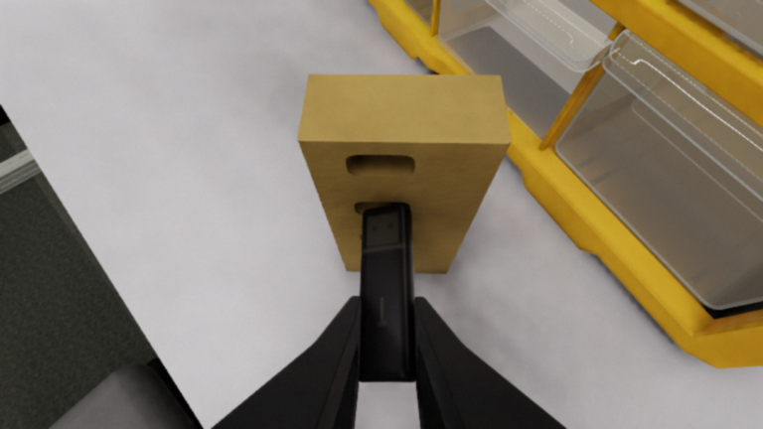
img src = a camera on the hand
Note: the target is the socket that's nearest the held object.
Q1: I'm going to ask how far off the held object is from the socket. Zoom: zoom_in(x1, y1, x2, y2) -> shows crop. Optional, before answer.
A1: zoom_in(270, 160, 530, 420)
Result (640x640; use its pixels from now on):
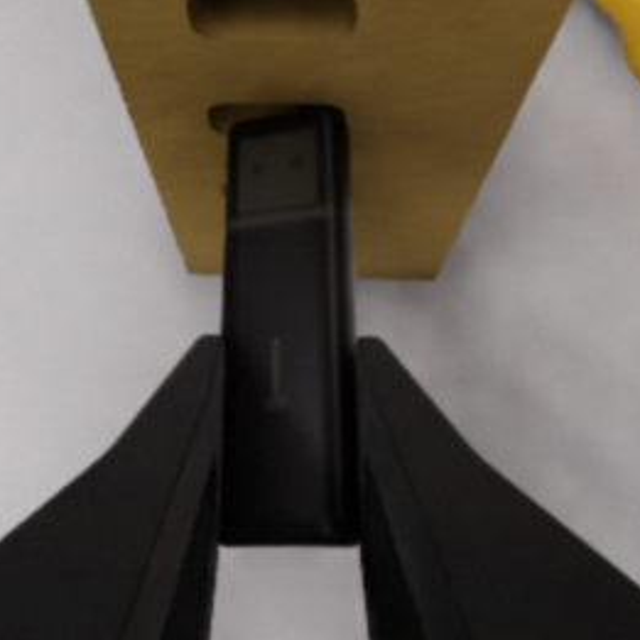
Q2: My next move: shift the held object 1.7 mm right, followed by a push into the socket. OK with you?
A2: No. That move goes the wrong way. Turn the held object 20° clockwise, as seen from its rear end. Move the held object 1.7 mm left. Then guide it straight in.
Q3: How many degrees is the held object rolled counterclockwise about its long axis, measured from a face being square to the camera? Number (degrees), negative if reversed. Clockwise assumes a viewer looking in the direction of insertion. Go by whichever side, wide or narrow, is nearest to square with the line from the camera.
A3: 21
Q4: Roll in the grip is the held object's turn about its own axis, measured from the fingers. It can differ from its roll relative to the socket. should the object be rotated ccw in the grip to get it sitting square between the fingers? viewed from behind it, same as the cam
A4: no
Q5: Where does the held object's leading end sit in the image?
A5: (288, 123)
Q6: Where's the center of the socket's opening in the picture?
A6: (276, 121)
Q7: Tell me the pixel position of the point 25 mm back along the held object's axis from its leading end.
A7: (288, 281)
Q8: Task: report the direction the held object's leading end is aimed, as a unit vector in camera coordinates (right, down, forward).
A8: [0.01, -0.89, 0.46]
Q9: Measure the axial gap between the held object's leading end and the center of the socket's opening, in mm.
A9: 0.5
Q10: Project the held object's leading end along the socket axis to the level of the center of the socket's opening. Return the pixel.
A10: (288, 120)
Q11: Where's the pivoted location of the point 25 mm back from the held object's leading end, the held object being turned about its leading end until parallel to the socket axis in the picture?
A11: (283, 282)
